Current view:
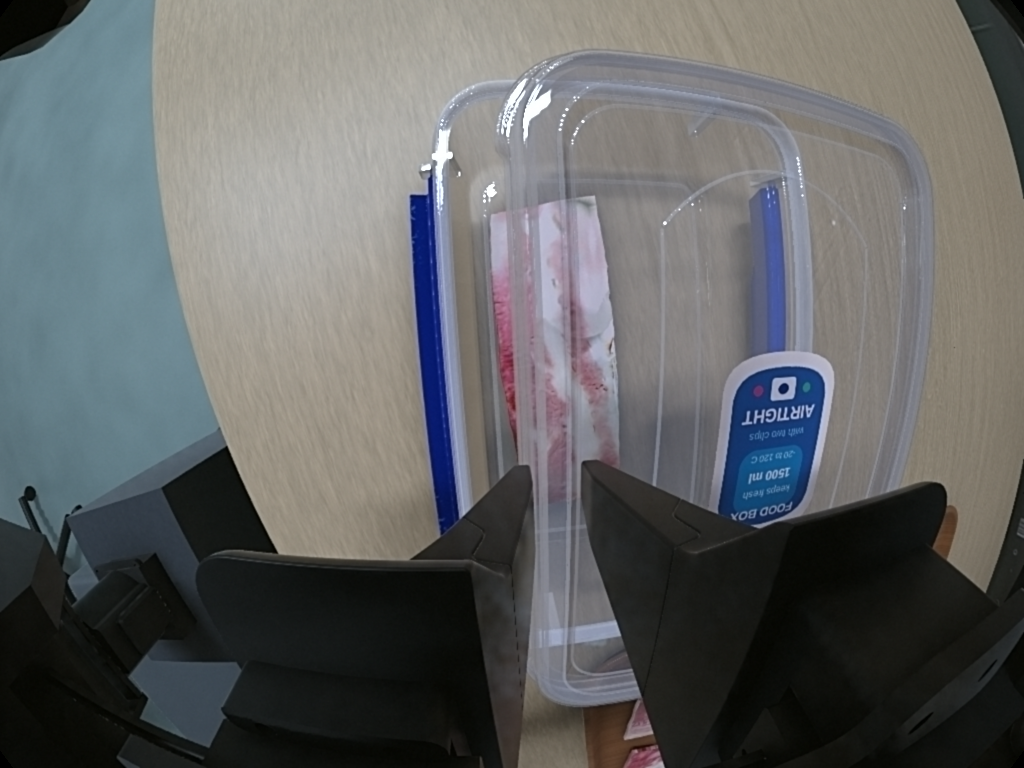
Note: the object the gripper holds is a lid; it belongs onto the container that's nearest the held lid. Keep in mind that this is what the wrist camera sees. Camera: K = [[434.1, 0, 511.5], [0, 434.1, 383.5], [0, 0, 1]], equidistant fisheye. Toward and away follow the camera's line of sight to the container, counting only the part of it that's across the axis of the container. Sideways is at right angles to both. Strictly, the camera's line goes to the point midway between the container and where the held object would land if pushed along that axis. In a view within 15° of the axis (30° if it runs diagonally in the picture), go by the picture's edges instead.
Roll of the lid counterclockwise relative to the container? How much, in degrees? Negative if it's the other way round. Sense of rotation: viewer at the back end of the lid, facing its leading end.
0
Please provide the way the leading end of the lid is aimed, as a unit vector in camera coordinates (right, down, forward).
[-0.03, -0.26, 0.96]
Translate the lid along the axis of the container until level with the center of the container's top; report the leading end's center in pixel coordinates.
(718, 419)
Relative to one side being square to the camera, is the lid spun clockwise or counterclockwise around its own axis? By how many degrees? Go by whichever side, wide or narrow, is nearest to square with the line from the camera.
Counterclockwise, 34°
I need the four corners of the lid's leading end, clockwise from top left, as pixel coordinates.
(490, 60), (899, 132), (824, 620), (523, 686)
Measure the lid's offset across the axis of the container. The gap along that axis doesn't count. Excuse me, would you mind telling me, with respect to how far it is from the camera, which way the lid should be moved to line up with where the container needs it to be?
Nearer the camera
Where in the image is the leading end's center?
(747, 435)
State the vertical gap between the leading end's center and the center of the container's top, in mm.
18.7 mm
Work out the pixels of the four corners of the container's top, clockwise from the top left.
(433, 82), (794, 114), (774, 597), (480, 654)
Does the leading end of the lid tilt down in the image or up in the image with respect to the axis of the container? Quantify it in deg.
Up, 5°
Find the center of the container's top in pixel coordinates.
(661, 390)
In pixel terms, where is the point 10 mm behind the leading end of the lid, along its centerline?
(764, 447)
